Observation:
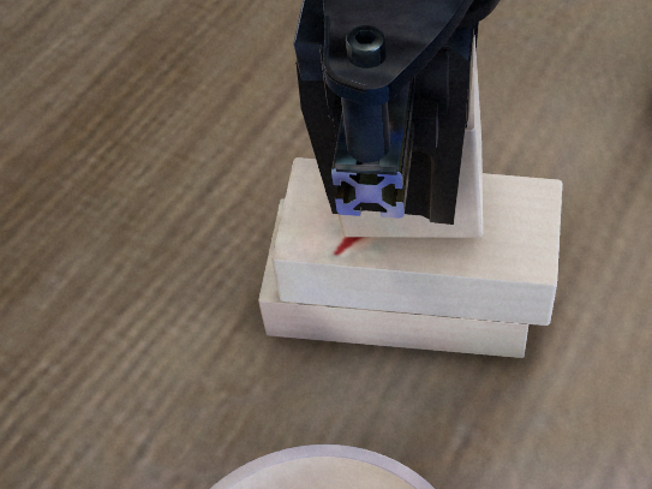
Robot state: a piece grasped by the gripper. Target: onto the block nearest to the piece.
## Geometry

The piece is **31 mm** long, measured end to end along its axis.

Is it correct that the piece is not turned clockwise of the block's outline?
Yes
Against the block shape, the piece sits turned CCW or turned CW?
CCW
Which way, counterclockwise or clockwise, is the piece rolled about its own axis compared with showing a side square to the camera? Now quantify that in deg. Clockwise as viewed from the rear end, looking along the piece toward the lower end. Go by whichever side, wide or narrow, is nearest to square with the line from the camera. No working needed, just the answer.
Clockwise, 10°
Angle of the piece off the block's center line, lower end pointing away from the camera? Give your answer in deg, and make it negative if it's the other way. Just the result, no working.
-1
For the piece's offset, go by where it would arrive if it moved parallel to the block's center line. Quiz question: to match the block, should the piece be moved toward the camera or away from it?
Toward it
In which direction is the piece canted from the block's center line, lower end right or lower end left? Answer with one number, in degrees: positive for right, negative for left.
5
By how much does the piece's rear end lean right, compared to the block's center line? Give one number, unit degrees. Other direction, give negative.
-5
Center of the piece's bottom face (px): [414, 186]
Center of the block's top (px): [420, 217]
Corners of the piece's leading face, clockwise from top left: [350, 137], [486, 136], [482, 239], [337, 239]
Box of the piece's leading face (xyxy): [337, 136, 486, 239]
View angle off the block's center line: 39°
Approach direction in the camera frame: [-0.03, 0.54, 0.84]
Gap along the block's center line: 3.5 mm
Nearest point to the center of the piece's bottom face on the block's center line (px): [420, 207]
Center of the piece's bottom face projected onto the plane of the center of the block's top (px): [414, 197]
